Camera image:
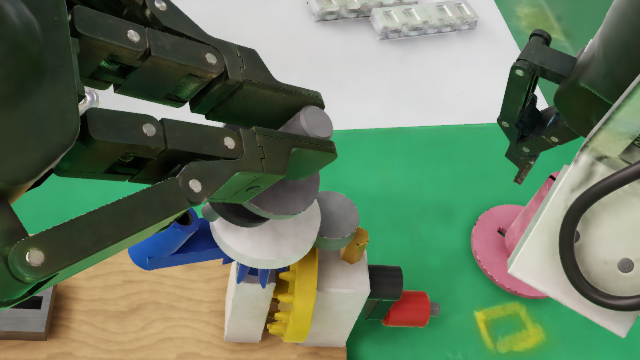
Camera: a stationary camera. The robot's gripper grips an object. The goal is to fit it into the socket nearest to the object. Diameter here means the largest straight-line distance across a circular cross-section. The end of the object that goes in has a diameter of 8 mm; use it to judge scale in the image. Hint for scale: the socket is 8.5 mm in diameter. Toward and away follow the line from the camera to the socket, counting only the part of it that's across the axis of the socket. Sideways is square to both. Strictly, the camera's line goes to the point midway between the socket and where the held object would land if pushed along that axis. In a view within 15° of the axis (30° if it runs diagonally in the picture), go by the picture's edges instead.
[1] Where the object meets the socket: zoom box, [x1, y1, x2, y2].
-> [150, 180, 250, 280]
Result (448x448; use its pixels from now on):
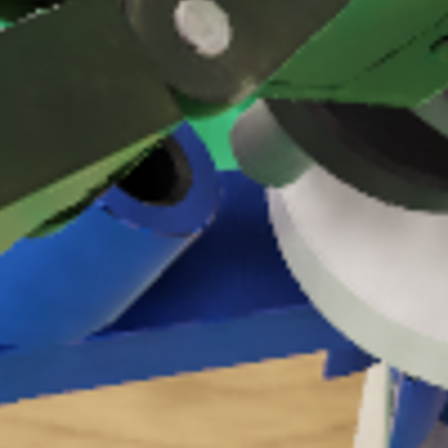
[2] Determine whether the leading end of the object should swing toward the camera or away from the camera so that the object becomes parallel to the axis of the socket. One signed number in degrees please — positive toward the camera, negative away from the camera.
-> 12.5
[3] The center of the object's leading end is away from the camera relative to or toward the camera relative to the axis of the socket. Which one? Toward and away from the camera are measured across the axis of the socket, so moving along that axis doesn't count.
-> away
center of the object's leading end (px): (264, 151)
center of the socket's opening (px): (142, 159)
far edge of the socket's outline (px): (164, 136)
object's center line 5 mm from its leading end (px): (290, 129)
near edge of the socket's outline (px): (120, 183)
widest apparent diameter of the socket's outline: 96 px
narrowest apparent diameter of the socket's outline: 63 px
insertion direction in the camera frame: [-0.61, 0.59, 0.53]
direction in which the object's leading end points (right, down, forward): [-0.58, 0.43, 0.69]
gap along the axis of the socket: 5.4 mm
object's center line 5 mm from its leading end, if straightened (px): (293, 120)
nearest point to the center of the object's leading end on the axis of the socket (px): (173, 126)
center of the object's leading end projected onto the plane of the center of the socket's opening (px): (234, 184)
